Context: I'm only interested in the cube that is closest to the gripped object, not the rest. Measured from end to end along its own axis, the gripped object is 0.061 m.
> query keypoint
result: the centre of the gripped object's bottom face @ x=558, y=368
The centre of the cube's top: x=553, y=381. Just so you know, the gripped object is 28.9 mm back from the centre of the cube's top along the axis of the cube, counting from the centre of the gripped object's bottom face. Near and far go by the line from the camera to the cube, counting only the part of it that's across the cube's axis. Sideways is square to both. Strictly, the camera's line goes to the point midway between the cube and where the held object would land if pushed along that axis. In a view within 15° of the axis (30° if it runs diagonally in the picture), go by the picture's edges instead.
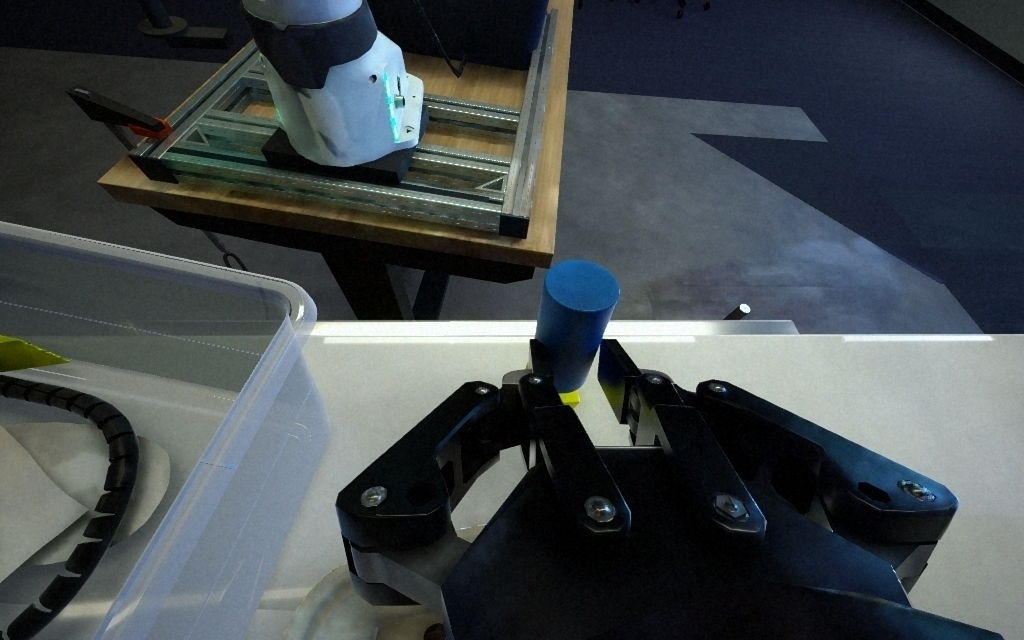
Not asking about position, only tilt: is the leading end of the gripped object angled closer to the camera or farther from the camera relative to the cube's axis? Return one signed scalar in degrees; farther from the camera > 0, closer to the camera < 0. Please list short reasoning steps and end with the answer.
Leading end at x=558, y=368
50 mm back along its center line: x=578, y=302
If it were straight, that would be at x=584, y=320
The difference has a component of 13.6 px farther from the camera
At about 1.99 px/mm, that's 13.6 / 1.99 = 6.8 mm
Its top leans asin(6.8 / 50) = 8° that way, so its leading end points closer to the camera
Answer: -8
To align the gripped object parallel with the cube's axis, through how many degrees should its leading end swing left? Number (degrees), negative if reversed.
6
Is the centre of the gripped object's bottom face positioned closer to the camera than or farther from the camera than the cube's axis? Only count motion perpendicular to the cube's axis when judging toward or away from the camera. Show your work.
Leading end at x=558, y=368, cube at x=553, y=381
Gap along the axis ≈ 28.9 mm
Pushed straight on, it lands at x=548, y=387
Its miss has a component of 8.0 px closer to the camera
Scale that way ≈ 1.55 px/mm
Offset = 8.0 / 1.55 = 5.2 mm
Answer: closer
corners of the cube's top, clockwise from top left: x=526, y=361, x=571, y=358, x=580, y=402, x=533, y=406
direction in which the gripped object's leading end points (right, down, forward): [-0.07, 0.65, 0.76]
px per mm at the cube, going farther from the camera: 1.5
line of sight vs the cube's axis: 24°
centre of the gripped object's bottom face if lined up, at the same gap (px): x=564, y=361
